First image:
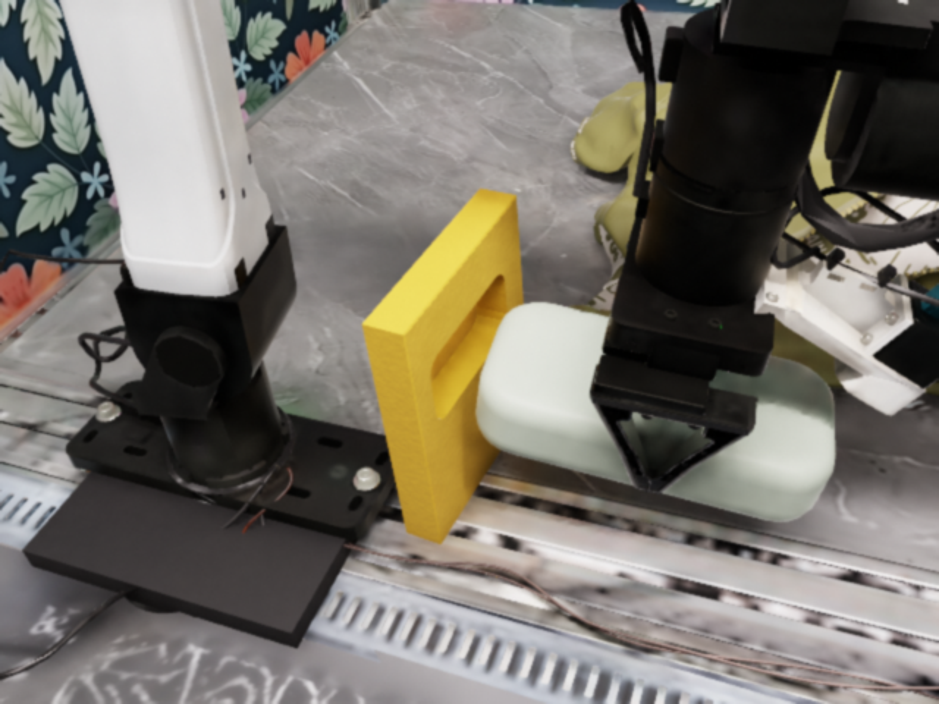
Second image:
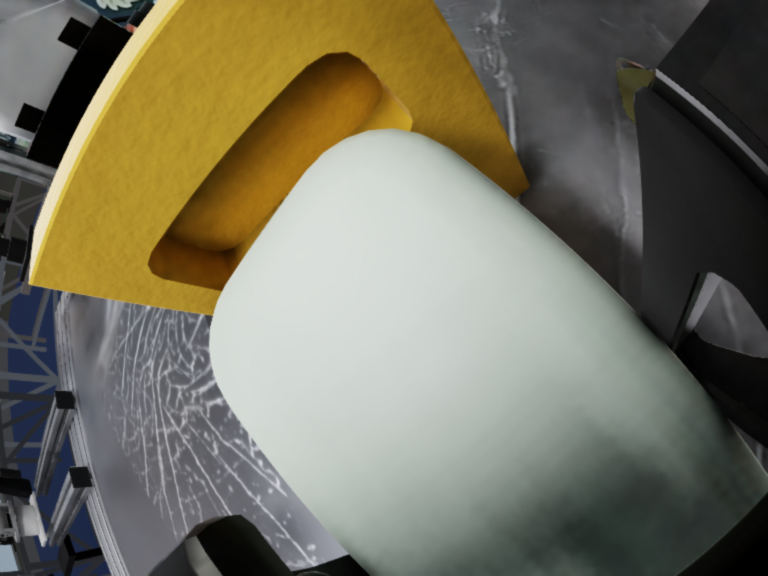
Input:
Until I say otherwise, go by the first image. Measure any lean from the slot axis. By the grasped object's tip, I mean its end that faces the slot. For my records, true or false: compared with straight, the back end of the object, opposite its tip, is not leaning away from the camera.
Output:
False

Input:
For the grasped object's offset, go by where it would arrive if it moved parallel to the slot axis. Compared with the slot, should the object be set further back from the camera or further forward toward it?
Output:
Further forward

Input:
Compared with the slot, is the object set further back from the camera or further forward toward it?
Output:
Further back

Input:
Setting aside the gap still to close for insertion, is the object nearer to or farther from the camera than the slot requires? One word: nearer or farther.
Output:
farther

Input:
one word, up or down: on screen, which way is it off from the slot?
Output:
down

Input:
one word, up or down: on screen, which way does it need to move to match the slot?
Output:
up
